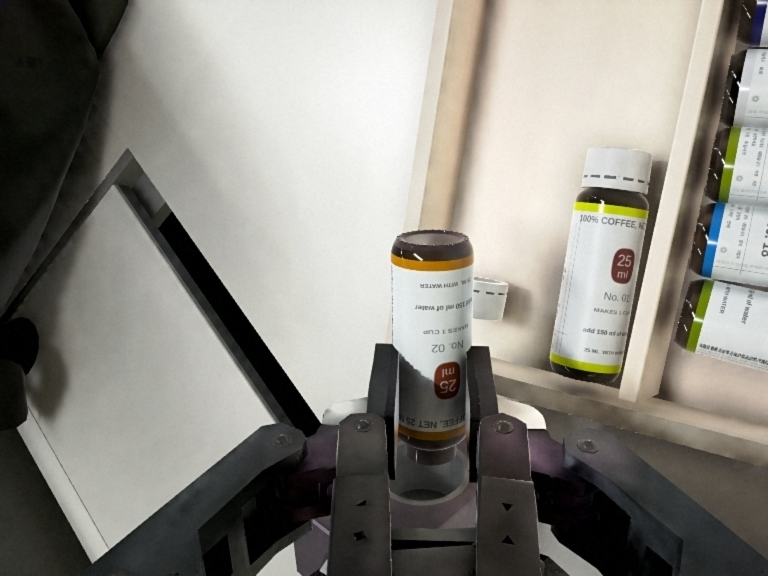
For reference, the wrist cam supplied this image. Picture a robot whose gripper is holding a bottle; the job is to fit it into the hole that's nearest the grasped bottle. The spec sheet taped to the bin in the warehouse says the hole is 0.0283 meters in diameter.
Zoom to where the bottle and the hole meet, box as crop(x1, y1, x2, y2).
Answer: crop(240, 180, 620, 560)
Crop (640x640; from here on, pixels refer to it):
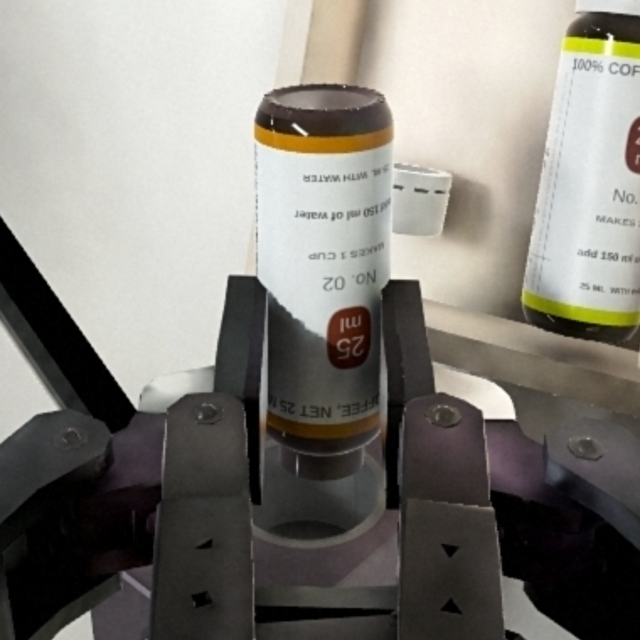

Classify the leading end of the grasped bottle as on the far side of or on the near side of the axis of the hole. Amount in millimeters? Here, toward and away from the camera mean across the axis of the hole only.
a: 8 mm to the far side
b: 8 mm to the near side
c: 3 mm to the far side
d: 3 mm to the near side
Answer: d

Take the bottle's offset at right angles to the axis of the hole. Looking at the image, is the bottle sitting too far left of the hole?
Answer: No

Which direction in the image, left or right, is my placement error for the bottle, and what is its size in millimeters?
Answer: Right, 3 mm

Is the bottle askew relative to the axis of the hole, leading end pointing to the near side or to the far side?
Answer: Near side

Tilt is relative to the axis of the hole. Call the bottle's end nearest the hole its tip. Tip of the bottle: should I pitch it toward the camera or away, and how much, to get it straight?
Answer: Away, 9.1°

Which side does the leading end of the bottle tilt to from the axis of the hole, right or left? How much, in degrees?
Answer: Left, 0.5°
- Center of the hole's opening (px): [305, 487]
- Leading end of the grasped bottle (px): [321, 457]
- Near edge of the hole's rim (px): [305, 540]
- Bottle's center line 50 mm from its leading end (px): [323, 207]
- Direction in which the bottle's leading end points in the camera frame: [0.01, 0.95, 0.30]
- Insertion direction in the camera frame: [0.03, 0.89, 0.45]
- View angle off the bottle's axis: 59.3°
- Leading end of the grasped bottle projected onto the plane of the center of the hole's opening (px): [321, 497]
